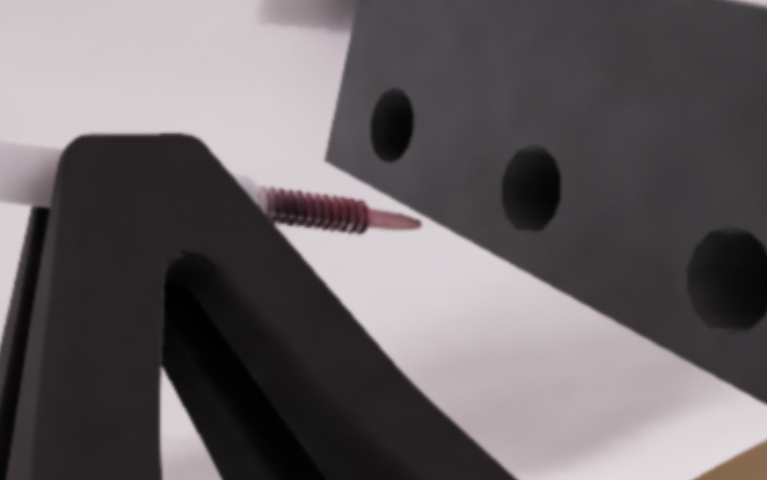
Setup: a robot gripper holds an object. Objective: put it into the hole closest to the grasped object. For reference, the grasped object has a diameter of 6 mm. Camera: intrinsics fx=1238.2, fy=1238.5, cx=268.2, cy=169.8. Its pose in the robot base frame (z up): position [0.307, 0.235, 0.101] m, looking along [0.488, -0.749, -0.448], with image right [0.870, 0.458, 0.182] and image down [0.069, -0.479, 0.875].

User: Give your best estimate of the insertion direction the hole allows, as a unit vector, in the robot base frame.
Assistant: [1.00, 0.00, 0.00]
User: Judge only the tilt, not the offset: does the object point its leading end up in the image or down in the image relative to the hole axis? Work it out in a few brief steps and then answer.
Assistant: Leading end at (421, 225)
30 mm back along its center line: (183, 194)
If it were straight, that would be at (183, 211)
The difference has a component of 16.9 px up in the image
At about 9.77 px/mm, that's 16.9 / 9.77 = 1.7 mm
Its back end leans asin(1.7 / 30) = 3° that way, so its leading end points down in the image
Answer: Down
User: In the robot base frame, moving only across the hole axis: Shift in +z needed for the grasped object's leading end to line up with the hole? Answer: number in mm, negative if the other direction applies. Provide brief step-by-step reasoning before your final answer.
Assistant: Move down in the image ≈ -5.0 mm, along [0.00, -0.50, 0.87]
Move away from the camera ≈ -0.5 mm, along [0.00, -0.87, -0.50]
z: -5.0 × 0.87 + -0.5 × -0.5 = -4.1 mm
Answer: -4.1
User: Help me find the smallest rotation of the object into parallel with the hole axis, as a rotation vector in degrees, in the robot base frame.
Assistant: [0, 3, 1]
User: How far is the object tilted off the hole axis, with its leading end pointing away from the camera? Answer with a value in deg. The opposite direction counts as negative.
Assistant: -1
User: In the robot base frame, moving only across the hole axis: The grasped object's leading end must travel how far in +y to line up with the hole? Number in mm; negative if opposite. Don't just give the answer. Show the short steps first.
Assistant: Move down in the image ≈ -5.0 mm, along [0.00, -0.50, 0.87]
Move away from the camera ≈ -0.5 mm, along [0.00, -0.87, -0.50]
y: -5.0 × -0.5 + -0.5 × -0.87 = 2.9 mm
Answer: 2.9
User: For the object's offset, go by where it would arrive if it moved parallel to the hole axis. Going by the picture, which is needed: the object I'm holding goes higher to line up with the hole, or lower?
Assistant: higher
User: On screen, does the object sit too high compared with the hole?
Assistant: No
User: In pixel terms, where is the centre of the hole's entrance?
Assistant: (530, 189)
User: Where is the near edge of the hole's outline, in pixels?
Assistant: (561, 190)
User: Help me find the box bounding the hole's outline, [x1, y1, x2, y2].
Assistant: [501, 145, 560, 233]
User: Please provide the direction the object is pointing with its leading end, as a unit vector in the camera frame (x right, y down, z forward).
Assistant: [0.87, 0.13, 0.47]
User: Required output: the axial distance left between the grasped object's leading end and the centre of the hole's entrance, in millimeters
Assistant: 15.3 mm
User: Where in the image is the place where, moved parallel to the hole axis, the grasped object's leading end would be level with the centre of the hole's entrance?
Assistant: (525, 231)
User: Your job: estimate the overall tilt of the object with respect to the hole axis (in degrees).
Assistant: 3°
